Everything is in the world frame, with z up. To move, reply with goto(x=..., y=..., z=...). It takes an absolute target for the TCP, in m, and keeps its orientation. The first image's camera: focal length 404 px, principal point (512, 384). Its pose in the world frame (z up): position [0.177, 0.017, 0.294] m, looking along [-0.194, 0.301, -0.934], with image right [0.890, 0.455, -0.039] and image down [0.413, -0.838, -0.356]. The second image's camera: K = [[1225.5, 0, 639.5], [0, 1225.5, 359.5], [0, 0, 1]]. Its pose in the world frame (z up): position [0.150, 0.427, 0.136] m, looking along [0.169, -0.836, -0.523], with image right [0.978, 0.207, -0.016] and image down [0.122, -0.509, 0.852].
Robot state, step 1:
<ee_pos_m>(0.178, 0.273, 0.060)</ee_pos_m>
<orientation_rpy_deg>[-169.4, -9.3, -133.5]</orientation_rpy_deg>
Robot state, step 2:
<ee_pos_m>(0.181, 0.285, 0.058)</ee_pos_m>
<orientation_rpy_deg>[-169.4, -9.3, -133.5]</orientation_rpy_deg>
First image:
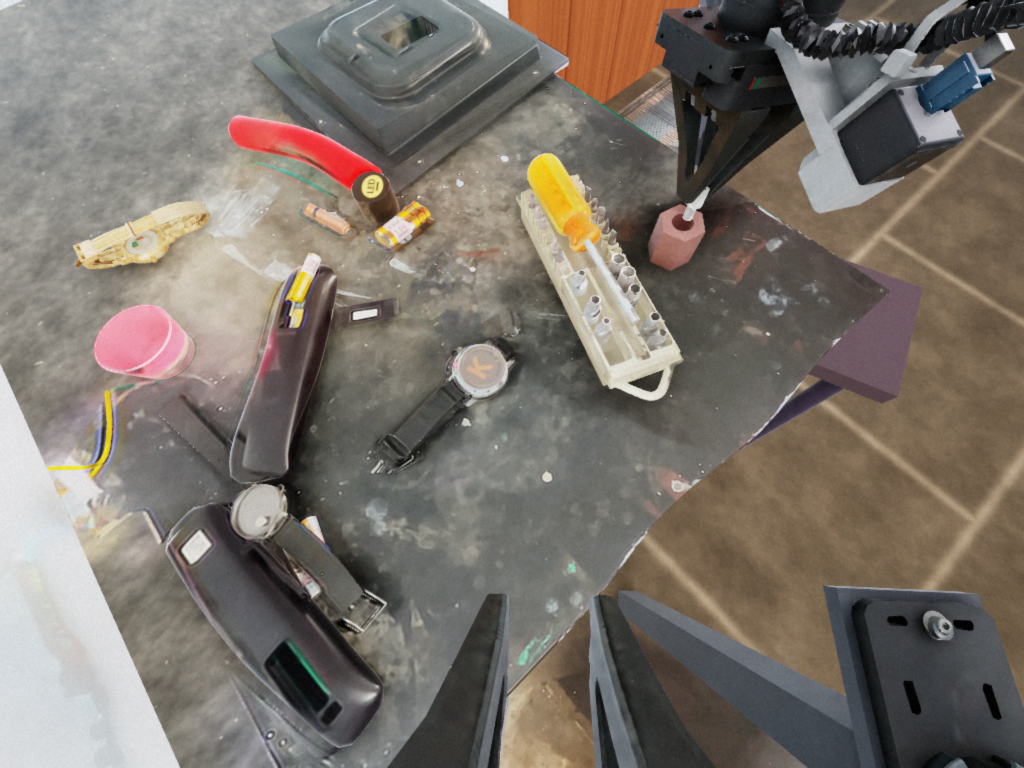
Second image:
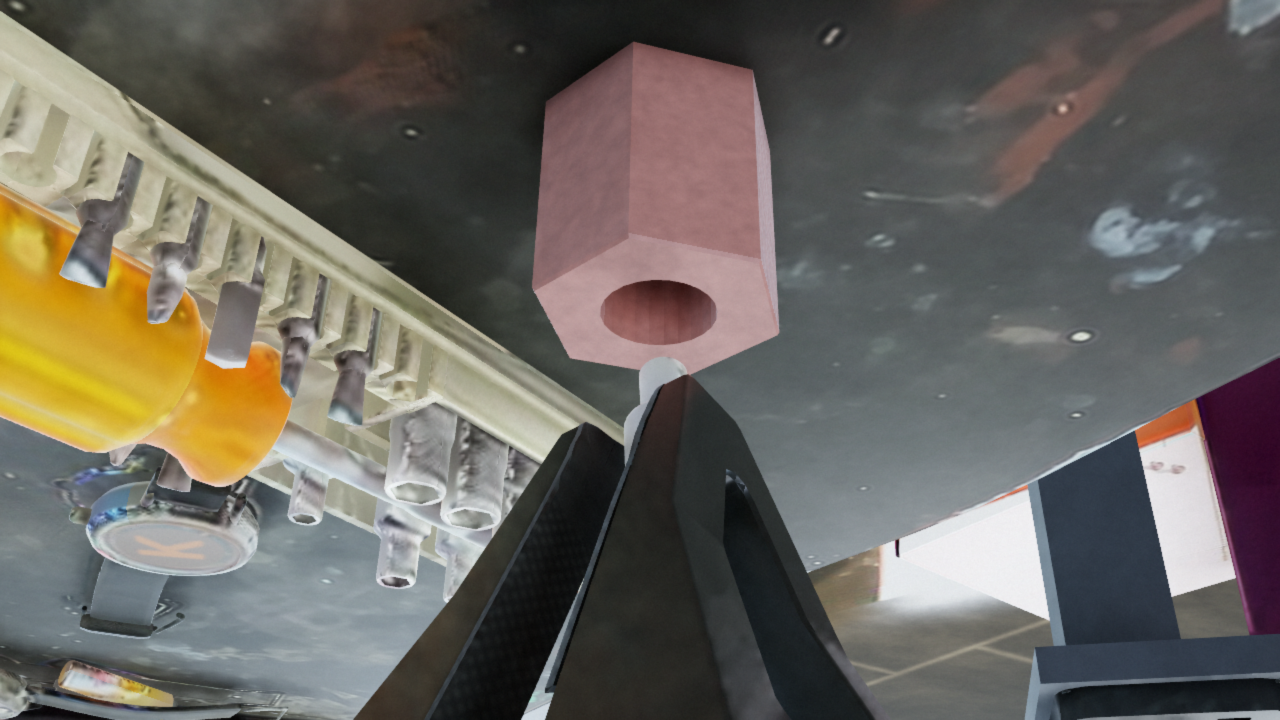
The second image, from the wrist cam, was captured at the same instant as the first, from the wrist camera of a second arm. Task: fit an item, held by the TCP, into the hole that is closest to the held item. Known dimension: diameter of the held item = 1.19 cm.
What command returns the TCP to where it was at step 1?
goto(x=0.178, y=0.273, z=0.060)
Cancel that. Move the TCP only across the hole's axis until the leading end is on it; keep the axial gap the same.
goto(x=0.180, y=0.288, z=0.058)
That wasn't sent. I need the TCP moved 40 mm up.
goto(x=0.181, y=0.285, z=0.098)
